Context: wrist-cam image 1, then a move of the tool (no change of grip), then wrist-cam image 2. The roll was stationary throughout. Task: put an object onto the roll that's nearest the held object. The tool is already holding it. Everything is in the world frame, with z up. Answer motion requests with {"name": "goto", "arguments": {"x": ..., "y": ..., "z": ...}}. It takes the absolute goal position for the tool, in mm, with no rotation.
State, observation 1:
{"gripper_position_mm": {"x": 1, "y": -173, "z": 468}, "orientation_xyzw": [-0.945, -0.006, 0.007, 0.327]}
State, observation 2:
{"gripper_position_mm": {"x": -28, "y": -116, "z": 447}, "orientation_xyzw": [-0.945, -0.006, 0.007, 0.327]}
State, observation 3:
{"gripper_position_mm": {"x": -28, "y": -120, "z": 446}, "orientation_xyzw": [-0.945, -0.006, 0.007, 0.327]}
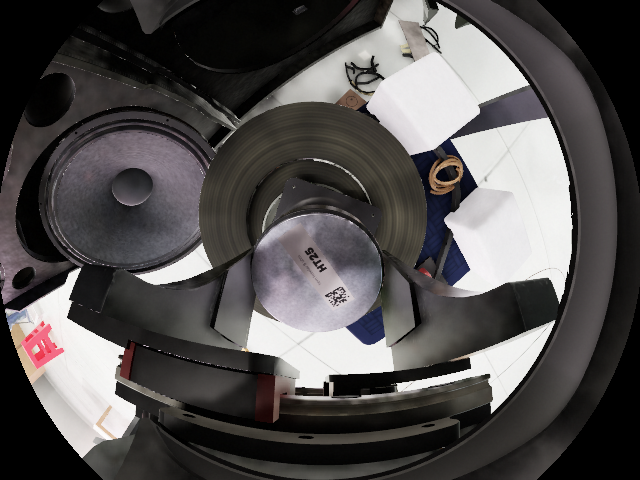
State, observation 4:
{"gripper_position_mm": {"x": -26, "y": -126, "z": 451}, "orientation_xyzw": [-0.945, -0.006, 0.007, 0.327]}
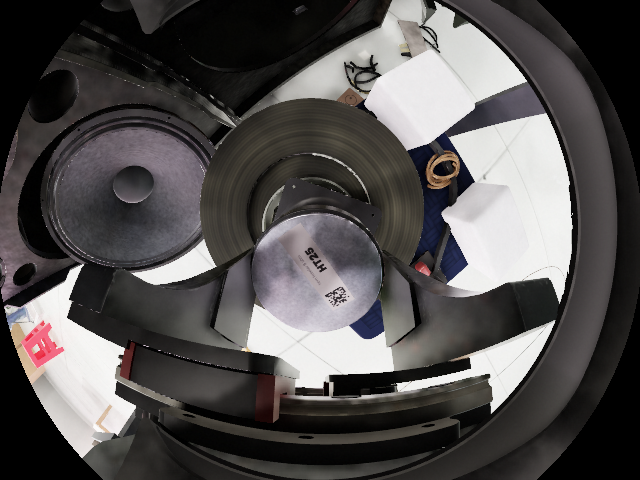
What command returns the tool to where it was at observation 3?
{"name": "goto", "arguments": {"x": -28, "y": -120, "z": 446}}

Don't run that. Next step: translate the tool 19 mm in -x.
{"name": "goto", "arguments": {"x": -45, "y": -126, "z": 451}}
